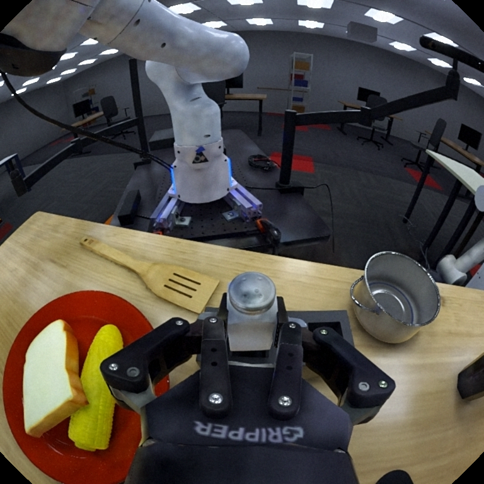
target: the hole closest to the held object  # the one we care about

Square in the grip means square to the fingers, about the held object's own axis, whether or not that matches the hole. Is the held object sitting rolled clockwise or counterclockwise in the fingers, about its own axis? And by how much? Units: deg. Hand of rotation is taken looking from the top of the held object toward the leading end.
counterclockwise, 6°
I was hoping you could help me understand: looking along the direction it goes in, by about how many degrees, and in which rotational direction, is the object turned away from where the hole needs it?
5° counterclockwise
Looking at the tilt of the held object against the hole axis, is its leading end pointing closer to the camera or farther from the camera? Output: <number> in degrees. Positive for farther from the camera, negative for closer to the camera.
0
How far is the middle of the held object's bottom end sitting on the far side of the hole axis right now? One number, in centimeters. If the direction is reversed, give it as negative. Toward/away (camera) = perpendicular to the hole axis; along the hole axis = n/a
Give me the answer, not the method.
0.25
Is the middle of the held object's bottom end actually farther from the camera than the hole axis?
yes
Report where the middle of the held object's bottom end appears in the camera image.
(249, 332)
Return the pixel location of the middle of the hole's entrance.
(250, 338)
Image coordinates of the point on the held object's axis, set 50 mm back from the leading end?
(251, 302)
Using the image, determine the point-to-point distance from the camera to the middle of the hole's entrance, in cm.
20.6 cm
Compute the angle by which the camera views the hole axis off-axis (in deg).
24°
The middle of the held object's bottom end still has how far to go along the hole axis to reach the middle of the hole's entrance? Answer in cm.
0.82 cm
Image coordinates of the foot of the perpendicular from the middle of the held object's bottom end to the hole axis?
(250, 335)
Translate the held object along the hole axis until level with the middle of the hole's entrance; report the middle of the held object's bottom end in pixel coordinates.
(249, 336)
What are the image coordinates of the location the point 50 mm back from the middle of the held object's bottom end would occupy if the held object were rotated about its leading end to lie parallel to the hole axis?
(251, 302)
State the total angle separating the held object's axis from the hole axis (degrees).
0°
